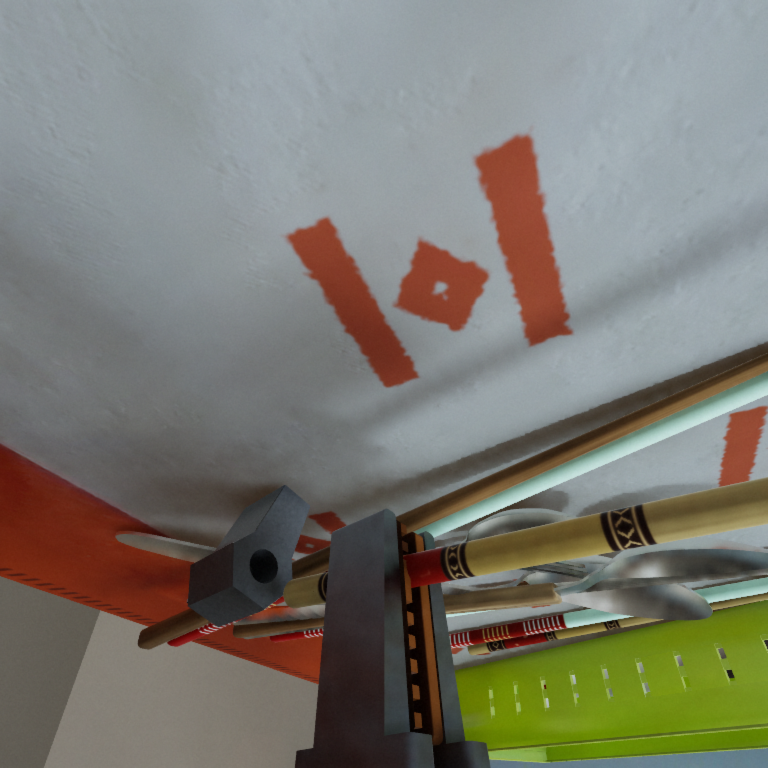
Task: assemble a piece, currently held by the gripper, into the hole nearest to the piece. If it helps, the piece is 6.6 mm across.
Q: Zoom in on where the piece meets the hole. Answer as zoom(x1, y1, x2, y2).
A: zoom(190, 510, 370, 690)
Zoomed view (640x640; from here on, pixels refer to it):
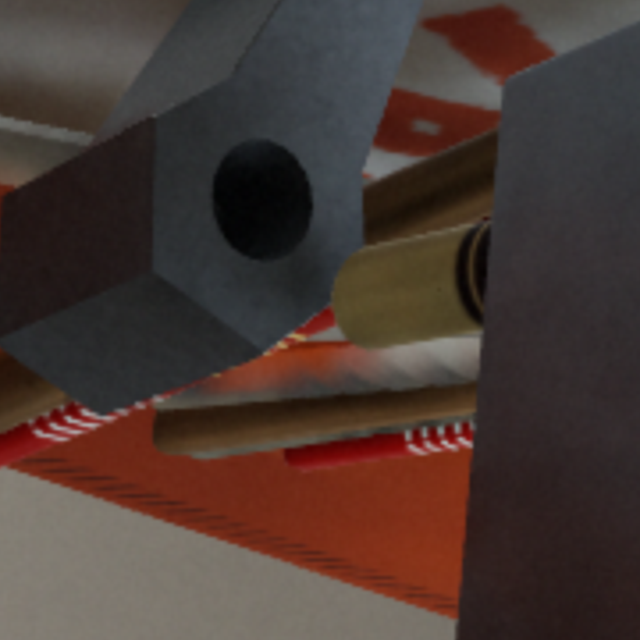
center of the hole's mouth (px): (263, 199)

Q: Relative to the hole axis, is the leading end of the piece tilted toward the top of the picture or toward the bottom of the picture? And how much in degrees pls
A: 7° up

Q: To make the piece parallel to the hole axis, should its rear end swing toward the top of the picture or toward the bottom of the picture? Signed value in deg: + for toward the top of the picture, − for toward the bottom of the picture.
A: 7

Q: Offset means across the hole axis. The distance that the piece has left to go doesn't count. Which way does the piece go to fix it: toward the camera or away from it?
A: Toward the camera, 2.0 mm.

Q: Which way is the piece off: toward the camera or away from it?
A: Away from the camera, 2.0 mm.
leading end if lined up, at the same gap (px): (300, 182)
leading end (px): (362, 299)
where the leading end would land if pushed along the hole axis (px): (323, 314)
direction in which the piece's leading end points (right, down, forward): [-0.78, 0.36, 0.52]
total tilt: 7°
